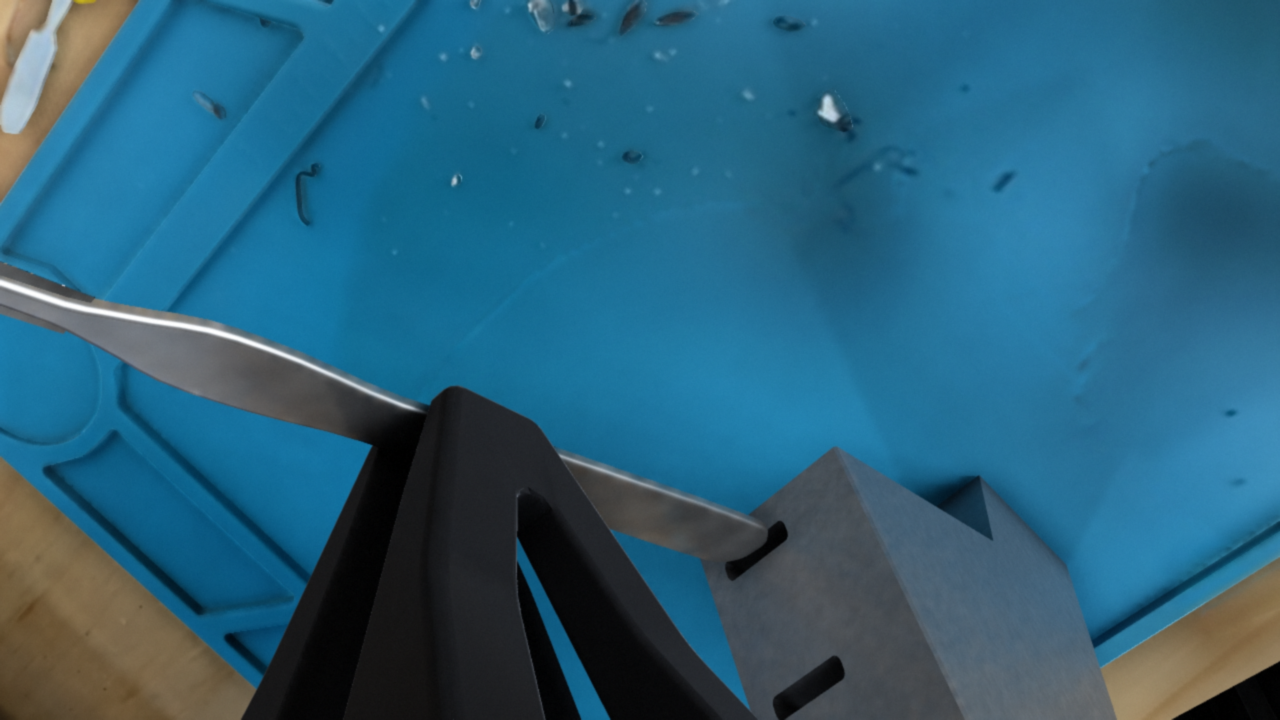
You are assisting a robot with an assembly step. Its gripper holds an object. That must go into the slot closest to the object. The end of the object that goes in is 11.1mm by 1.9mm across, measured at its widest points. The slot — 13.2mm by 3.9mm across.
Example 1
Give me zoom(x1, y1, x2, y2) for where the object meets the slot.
zoom(580, 410, 870, 700)
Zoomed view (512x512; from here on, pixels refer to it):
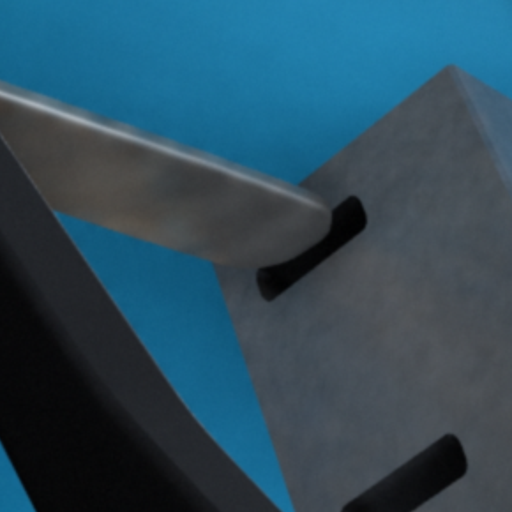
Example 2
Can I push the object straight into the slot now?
No. Tilt the object's rear end 4° up in the image and 9° away from the camera, pivoting on its leading end. Turn it 3° counterclockwise, as seen from its rear end. Then slide it straight in.
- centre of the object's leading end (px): (307, 242)
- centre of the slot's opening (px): (310, 248)
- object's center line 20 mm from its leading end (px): (178, 198)
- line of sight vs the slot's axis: 44°
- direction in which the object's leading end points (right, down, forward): [0.62, 0.31, 0.72]
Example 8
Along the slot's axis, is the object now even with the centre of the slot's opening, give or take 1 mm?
yes
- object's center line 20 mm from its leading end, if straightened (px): (158, 171)
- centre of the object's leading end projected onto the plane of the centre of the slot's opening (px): (311, 244)
